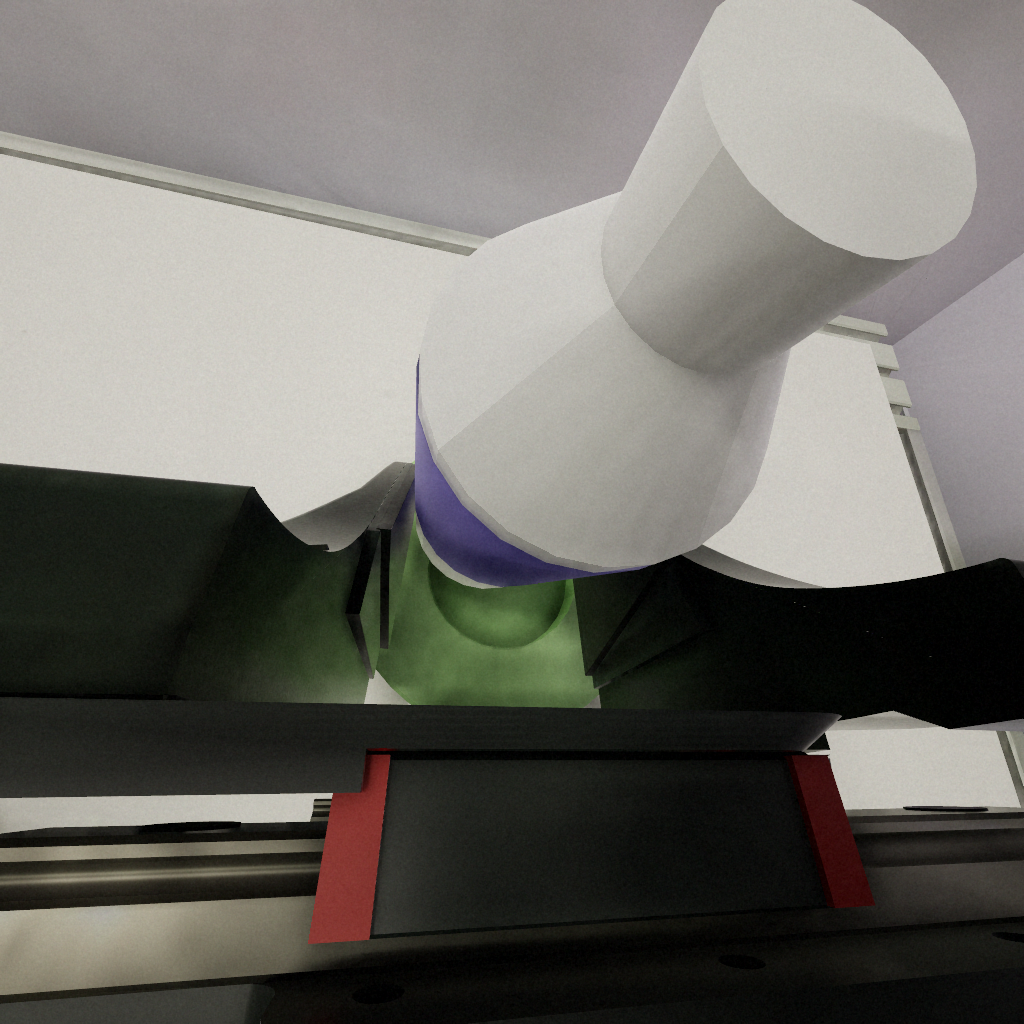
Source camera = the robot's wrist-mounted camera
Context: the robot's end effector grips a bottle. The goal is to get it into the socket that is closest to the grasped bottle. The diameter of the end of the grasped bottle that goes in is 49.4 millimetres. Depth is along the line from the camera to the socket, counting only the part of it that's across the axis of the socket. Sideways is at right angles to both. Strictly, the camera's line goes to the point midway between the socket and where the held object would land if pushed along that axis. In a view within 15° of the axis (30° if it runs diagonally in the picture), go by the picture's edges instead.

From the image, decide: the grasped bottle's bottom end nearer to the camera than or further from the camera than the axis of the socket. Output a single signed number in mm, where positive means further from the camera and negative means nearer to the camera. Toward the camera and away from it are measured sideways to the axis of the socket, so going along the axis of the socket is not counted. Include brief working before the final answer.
Lower end at [487, 517], socket at [504, 569]
Gap along the axis ≈ 8.2 mm
Pushed straight in, it lands at [483, 525]
Its miss has a component of 27.1 px further from the camera
Scale that way ≈ 2.59 px/mm
Offset = 27.1 / 2.59 = 10.5 mm
Final answer: 10.5
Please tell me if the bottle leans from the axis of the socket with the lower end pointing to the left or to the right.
Left
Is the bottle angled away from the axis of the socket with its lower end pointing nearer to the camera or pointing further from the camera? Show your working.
Lower end at [487, 517]
50 mm back along its center line: [518, 482]
If it were straight, that would be at [517, 450]
The difference has a component of 25.7 px nearer to the camera
At about 3.47 px/mm, that's 25.7 / 3.47 = 7.4 mm
Its tail end leans asin(7.4 / 50) = 9° that way, so its lower end points further from the camera
Final answer: Further
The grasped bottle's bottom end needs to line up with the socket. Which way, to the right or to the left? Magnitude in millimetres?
15.0 mm right
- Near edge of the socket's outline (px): [465, 637]
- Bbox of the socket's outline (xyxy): [427, 499, 576, 648]
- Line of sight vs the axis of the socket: 18°
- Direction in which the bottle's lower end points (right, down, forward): [-0.21, 0.19, 0.96]
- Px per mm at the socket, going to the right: 2.8
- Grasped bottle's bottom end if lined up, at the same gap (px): [509, 563]
